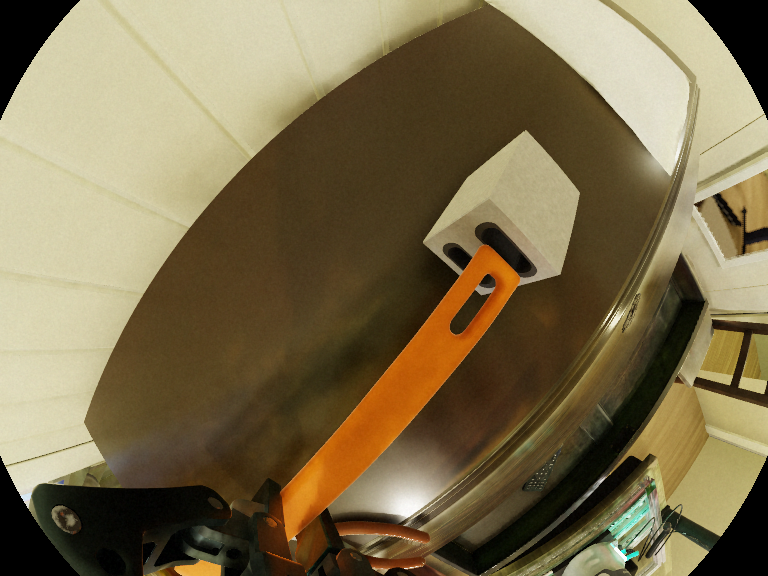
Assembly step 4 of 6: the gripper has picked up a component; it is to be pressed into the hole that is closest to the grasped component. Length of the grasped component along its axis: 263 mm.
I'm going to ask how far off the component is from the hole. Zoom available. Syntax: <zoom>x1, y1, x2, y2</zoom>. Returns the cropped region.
<zoom>330, 130, 610, 410</zoom>
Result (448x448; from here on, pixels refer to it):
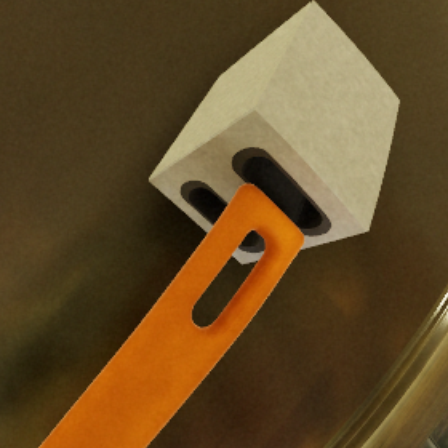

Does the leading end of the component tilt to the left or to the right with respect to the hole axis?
Right

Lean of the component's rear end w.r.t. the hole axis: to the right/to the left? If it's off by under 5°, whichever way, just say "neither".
Left

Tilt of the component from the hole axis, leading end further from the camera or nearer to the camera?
Nearer

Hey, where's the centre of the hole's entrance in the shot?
[282, 194]

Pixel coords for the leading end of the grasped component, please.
[277, 208]

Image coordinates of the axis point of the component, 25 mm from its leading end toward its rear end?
[217, 295]

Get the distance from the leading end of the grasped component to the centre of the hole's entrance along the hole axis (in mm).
4.3

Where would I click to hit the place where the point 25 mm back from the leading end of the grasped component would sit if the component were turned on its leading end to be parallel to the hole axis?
[235, 295]

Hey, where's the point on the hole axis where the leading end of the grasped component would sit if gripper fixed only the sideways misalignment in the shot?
[276, 207]

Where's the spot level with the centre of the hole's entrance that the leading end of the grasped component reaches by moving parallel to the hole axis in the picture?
[283, 195]
